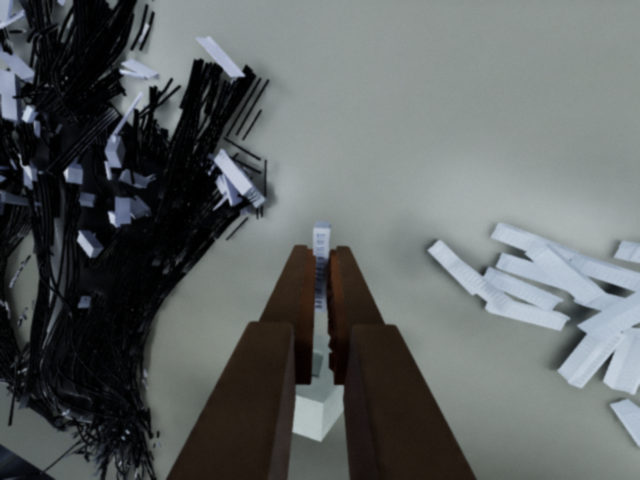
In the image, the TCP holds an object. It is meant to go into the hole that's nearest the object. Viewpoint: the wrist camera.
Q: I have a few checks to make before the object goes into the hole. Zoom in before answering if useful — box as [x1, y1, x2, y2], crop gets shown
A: [220, 230, 440, 450]
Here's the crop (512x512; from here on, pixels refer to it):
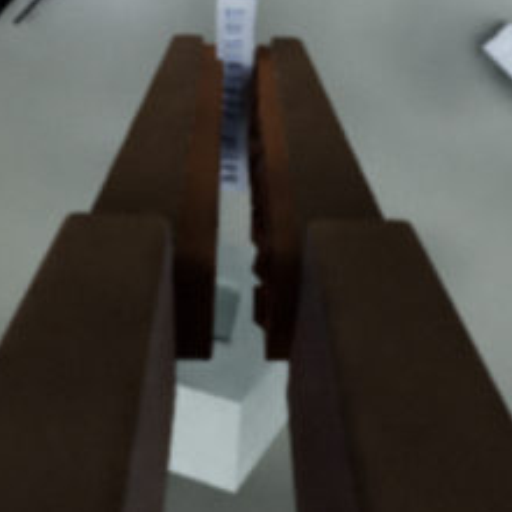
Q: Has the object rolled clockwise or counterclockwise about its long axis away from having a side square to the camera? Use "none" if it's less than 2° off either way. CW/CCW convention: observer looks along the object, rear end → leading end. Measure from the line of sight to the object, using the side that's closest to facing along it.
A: clockwise
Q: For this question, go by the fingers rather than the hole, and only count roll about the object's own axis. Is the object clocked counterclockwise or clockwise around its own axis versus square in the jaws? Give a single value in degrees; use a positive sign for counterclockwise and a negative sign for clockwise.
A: -6
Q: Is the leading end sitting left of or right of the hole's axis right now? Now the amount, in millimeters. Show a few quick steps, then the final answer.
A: Leading end at (232, 174), hole at (214, 306)
Gap along the axis ≈ 33.0 mm
Pushed straight in, it lands at (228, 309)
Its miss has a component of 13.7 px right
Scale that way ≈ 5.35 px/mm
Offset = 13.7 / 5.35 = 2.6 mm
So: right, 2.6 mm
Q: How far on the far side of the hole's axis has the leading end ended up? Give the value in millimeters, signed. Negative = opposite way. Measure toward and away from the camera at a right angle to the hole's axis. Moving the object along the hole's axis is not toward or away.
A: -0.5
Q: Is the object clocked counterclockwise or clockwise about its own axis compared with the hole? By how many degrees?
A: counterclockwise, 7°
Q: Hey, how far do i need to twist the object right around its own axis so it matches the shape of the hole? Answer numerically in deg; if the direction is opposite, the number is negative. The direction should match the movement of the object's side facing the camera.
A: -7
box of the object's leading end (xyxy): [213, 156, 249, 193]
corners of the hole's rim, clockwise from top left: (201, 273), (243, 284), (229, 344), (181, 331)
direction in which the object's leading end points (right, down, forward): [-0.03, 0.91, 0.41]
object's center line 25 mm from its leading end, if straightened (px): (237, 30)
